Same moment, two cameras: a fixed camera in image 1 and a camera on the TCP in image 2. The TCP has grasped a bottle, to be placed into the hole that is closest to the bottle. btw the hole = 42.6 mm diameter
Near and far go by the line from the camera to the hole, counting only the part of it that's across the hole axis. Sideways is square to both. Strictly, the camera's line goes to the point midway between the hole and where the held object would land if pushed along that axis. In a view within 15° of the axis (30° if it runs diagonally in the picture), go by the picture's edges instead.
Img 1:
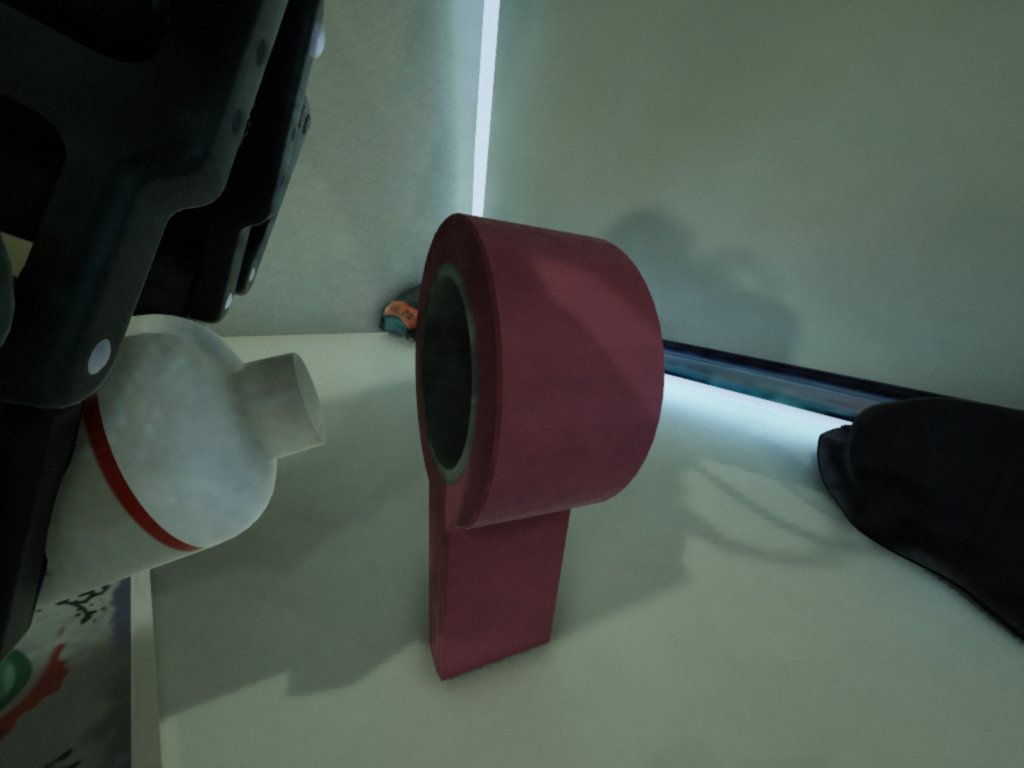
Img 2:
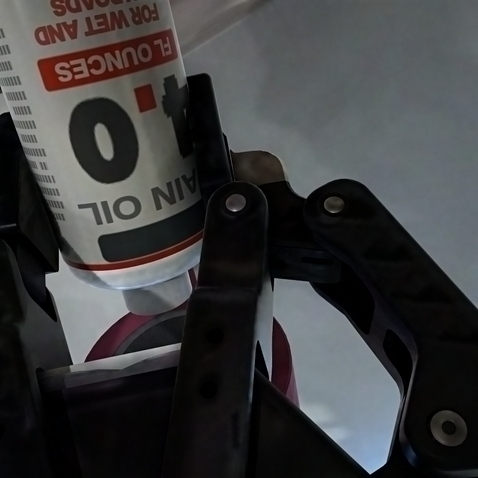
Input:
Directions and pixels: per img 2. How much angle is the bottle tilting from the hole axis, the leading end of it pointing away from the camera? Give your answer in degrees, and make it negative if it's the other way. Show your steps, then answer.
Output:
If it were straight, the bottle would be seen about 47° from end-on
It's seen about 62° from end-on
Its back end leans 62 - 47 = 15° further from the camera, so its leading end points nearer to the camera
=> -15
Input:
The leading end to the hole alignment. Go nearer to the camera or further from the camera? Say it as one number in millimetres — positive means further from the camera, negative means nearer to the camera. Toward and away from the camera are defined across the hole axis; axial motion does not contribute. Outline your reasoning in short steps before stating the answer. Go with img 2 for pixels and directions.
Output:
Img 2: leading end at [159, 297], hole at [182, 367]
Img 1: leading end at [311, 398], hole at [441, 373]
Let g be the gap along the axis, d the offset away from img 2's camera, and s the offset to the right in img 2
s ≈ 0.8 mm
In img 2 it looks 20.3 mm out along the axis: 0.64 g + 0.77 d = 20.3
In img 1 it looks 25.6 mm out along the axis: 0.97 g + 0.01 d + 0.24 s = 25.6
Solving: g = 26.1 mm, d = 4.6 mm
=> -4.6
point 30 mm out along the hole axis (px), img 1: [287, 375]
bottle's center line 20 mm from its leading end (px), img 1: [191, 430]
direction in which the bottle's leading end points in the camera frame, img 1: [0.90, -0.28, 0.33]
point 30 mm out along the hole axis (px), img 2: [157, 299]
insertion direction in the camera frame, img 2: [0.16, 0.76, 0.63]
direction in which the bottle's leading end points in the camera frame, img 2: [0.19, 0.89, 0.40]
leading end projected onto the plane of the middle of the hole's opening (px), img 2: [180, 355]
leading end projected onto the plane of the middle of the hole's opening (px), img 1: [440, 393]
